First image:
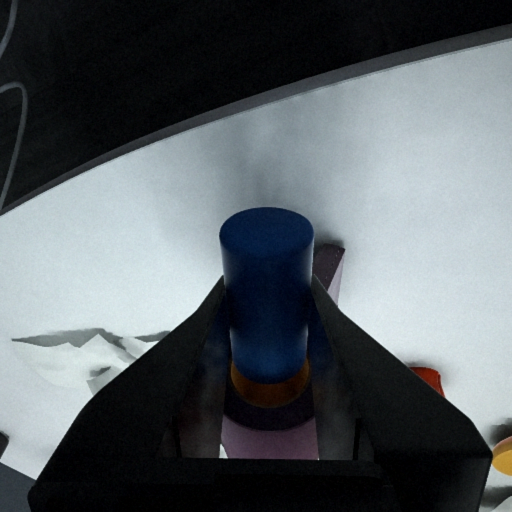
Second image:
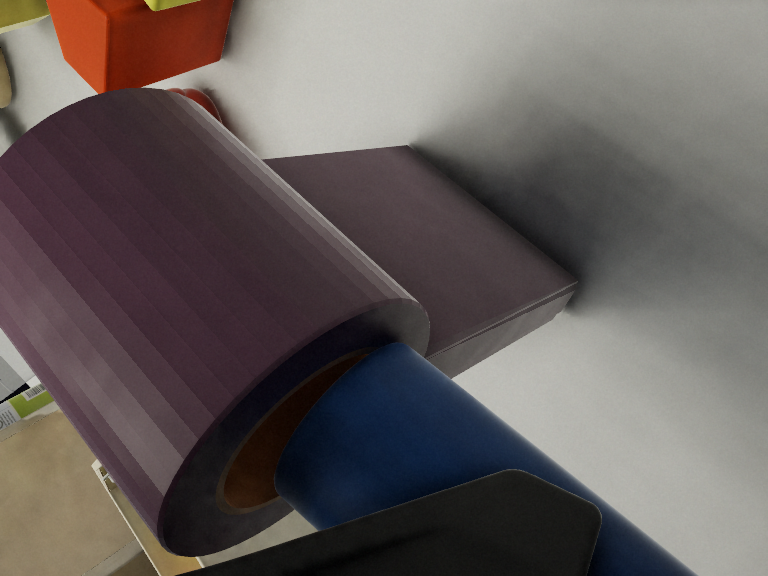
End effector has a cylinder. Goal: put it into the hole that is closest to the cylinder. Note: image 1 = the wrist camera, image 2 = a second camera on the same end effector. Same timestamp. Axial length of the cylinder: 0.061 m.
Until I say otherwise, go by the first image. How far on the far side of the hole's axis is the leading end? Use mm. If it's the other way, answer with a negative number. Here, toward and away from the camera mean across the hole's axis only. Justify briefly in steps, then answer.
The first image: leading end at (269, 354), hole at (269, 367)
The second image: leading end at (342, 416), hole at (309, 433)
Let g be the gap along the axis, d the offset away from the first image's camera, and s the offset to the right in the first image
s ≈ 0.0 mm
In the first image it looks 5.2 mm out along the axis: 0.52 g + 0.85 d = 5.2
In the second image it looks 1.4 mm out along the axis: 0.94 g + 0.08 d + 0.33 s = 1.4
Solving: g = 1.0 mm, d = 5.5 mm
Final answer: 5.5

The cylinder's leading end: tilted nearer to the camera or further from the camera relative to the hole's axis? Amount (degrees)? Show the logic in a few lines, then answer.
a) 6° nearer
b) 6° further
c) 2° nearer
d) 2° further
If it were straight, the cylinder would be seen about 33° from end-on
It's seen about 39° from end-on
Its back end leans 39 - 33 = 6° further from the camera, so its leading end points nearer to the camera
Final answer: a

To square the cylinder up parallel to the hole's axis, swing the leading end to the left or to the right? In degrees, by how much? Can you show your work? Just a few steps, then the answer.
Leading end at (269, 354)
50 mm back along its center line: (267, 256)
If it were straight, that would be at (265, 266)
The difference has a component of 2.8 px to the right
At about 3.08 px/mm, that's 2.8 / 3.08 = 0.9 mm
Its back end leans asin(0.9 / 50) = 1° that way, so its leading end points to the left
Final answer: Right, 1°
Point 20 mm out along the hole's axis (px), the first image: (268, 338)
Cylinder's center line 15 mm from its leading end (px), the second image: (416, 481)
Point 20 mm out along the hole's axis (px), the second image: (401, 533)
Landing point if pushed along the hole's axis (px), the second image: (337, 411)
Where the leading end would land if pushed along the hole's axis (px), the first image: (269, 355)

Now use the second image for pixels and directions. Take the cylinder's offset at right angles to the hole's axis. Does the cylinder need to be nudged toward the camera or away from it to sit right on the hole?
Toward it

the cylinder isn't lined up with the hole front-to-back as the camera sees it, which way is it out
back, away from the camera
